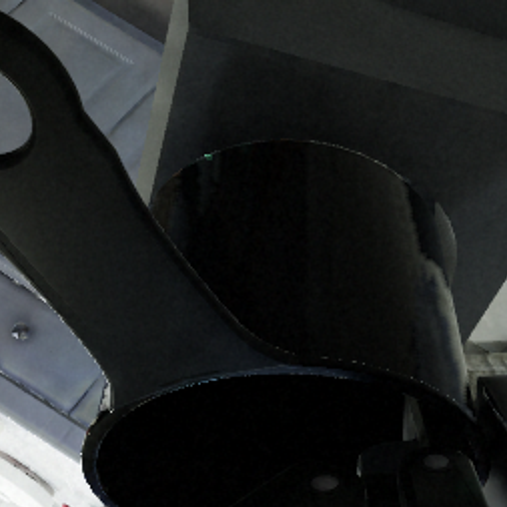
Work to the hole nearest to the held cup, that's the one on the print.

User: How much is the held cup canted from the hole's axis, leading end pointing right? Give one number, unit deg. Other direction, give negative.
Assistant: 7
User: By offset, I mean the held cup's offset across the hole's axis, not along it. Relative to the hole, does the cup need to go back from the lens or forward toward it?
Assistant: Back from the lens, 25.3 mm.
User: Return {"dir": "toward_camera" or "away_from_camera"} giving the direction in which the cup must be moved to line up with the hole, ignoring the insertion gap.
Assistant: {"dir": "away_from_camera"}
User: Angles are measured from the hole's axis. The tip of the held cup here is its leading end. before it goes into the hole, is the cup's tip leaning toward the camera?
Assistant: yes
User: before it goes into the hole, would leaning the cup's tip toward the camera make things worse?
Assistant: yes
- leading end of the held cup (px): (289, 252)
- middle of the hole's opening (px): (324, 278)
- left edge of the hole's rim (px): (191, 301)
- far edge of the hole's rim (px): (338, 367)
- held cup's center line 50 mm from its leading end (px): (287, 435)
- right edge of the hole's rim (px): (457, 254)
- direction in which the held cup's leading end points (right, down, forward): [-0.02, -0.81, 0.59]
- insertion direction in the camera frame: [-0.13, -0.73, 0.68]
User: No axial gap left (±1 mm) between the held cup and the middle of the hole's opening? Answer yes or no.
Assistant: no
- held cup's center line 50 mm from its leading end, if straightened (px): (315, 415)
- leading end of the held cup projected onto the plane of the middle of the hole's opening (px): (282, 209)
